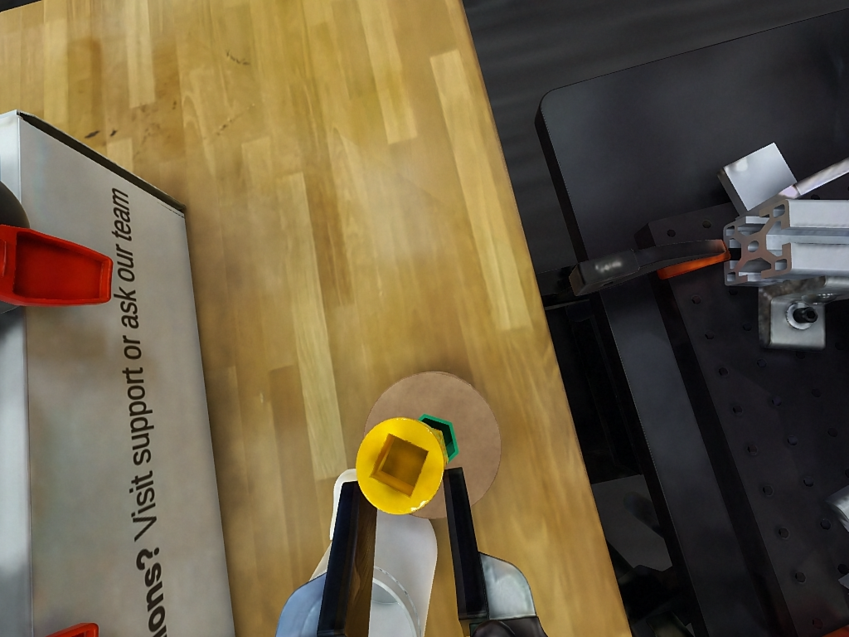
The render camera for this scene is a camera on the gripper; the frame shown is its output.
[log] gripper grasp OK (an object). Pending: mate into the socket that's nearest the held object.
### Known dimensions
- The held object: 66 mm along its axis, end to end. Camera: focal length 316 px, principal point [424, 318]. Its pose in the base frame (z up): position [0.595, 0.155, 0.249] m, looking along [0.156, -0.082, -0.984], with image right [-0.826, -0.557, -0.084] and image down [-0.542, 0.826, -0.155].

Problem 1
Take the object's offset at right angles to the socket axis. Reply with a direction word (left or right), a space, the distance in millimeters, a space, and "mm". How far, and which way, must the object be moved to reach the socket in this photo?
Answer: right 3.0 mm
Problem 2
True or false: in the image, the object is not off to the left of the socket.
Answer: False
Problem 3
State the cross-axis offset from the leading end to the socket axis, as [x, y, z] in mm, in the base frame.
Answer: [-3.5, -0.2, 0.0]
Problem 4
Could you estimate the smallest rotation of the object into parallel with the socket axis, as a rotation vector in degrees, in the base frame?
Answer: [-8, -7, 0]
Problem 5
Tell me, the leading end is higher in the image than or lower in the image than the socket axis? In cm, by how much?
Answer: higher, 0.18 cm
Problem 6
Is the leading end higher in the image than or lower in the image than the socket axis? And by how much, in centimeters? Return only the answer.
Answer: higher, 0.18 cm
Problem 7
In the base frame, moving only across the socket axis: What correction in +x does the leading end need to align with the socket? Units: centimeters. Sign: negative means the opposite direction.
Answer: -0.35
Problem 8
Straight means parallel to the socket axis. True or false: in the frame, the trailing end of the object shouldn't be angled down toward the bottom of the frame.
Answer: False
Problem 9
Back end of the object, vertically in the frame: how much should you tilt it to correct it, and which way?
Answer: 10°, down
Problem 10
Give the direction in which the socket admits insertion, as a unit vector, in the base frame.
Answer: [0.00, 0.00, -1.00]
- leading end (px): [421, 451]
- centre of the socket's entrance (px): [430, 443]
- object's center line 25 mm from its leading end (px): [415, 455]
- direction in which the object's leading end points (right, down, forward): [0.10, 0.33, 0.94]
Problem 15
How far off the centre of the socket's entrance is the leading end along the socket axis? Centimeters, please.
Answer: Can't tell exactly when looking along the axis: about 1.10 to 3.30 cm. A look from the side would settle it.
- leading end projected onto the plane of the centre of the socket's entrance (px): [425, 440]
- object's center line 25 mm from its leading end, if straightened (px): [416, 466]
